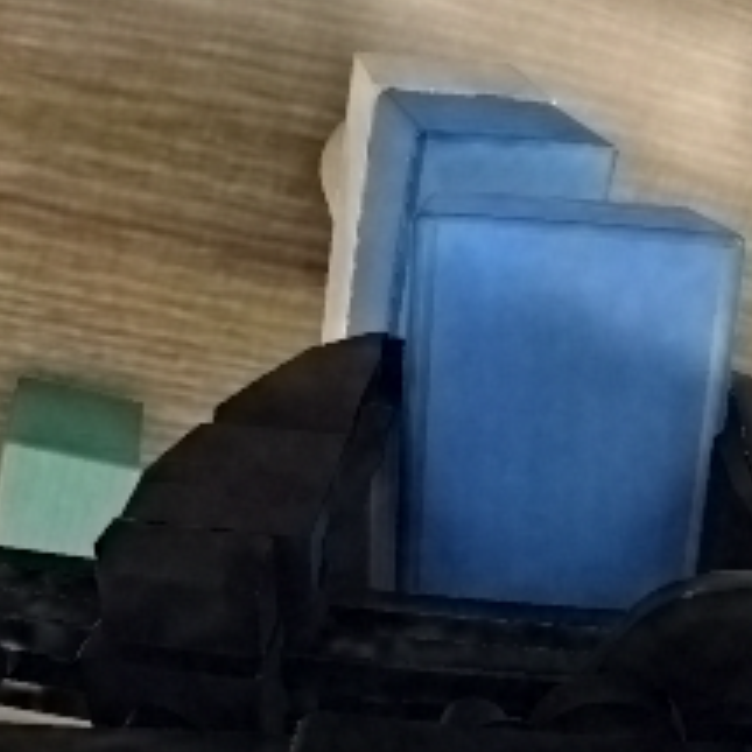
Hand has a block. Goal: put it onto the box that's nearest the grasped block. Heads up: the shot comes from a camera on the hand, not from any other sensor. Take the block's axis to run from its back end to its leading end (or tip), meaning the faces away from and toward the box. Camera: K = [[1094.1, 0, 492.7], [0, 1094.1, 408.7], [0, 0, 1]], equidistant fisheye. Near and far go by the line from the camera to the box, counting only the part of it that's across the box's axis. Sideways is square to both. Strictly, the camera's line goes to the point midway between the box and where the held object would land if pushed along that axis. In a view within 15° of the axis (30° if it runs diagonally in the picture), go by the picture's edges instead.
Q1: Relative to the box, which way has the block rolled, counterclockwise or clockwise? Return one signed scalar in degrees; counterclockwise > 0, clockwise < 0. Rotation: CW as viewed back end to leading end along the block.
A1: 5

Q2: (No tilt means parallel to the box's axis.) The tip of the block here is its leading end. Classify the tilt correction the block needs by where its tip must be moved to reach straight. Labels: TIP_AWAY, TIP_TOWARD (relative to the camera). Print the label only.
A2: TIP_TOWARD

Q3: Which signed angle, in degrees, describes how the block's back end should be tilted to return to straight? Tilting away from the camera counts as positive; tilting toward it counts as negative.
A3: +18°

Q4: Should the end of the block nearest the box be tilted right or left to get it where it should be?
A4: left

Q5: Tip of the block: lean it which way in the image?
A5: Left

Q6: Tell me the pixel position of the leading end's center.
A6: [543, 449]

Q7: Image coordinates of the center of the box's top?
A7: [485, 338]

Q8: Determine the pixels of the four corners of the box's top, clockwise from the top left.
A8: [415, 122], [624, 147], [543, 517], [360, 514]

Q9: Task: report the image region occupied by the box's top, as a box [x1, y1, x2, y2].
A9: [360, 122, 624, 517]

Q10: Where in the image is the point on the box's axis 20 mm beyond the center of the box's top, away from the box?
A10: [520, 403]

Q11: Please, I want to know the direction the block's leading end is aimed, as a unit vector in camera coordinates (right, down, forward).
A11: [0.04, -0.28, 0.96]

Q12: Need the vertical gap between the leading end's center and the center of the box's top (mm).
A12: 31 mm

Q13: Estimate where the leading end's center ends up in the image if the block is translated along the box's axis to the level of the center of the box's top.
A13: [484, 340]

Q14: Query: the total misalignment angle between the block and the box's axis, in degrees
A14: 20°
